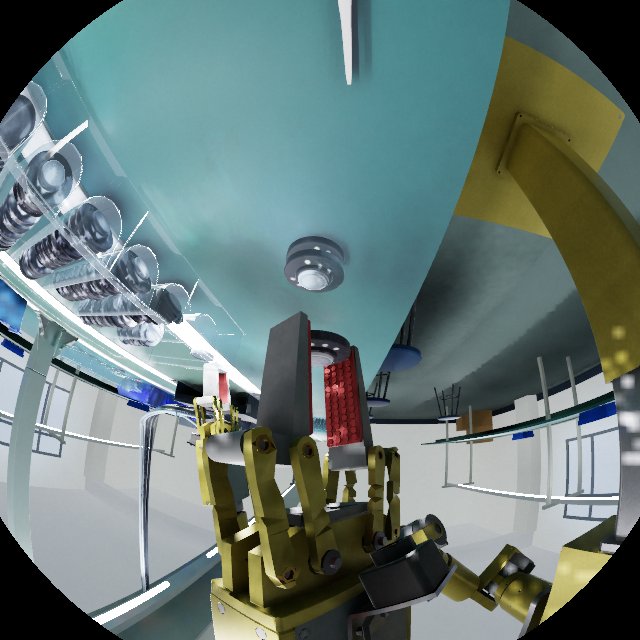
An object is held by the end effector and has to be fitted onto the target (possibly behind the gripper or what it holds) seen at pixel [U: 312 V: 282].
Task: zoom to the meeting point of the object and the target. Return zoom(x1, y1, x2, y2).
zoom(250, 250, 380, 380)
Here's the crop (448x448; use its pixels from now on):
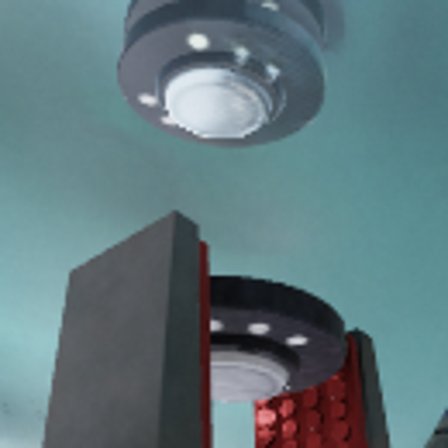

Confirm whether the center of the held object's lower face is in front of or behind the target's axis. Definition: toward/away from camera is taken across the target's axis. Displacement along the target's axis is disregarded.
behind

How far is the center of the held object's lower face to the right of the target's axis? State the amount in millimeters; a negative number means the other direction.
6.7

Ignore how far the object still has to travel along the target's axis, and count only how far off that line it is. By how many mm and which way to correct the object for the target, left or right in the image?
6.7 mm left

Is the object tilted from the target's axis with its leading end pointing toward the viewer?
no

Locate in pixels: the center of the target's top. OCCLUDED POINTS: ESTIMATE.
(217, 110)

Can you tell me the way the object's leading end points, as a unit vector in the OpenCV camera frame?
[0.05, -0.86, 0.51]

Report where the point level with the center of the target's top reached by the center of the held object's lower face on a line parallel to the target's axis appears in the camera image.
(251, 148)
